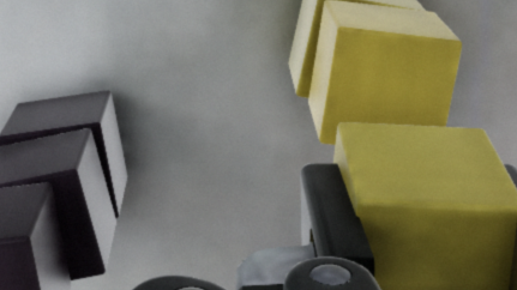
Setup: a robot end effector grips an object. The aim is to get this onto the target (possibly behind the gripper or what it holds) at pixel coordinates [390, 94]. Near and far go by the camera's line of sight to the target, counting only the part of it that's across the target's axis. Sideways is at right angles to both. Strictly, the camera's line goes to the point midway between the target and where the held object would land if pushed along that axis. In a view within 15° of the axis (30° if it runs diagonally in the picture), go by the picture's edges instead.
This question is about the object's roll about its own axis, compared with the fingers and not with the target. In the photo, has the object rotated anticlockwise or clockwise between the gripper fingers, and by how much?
It has rotated 3° clockwise between the fingers.
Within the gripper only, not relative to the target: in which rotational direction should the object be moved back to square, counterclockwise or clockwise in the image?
Counterclockwise
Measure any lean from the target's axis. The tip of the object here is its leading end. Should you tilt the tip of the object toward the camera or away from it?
away
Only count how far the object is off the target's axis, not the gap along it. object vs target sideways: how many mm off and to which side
5.9 mm, left
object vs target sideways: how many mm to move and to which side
5.9 mm, right
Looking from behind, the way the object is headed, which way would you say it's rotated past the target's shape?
Counterclockwise.
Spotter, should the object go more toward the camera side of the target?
Yes
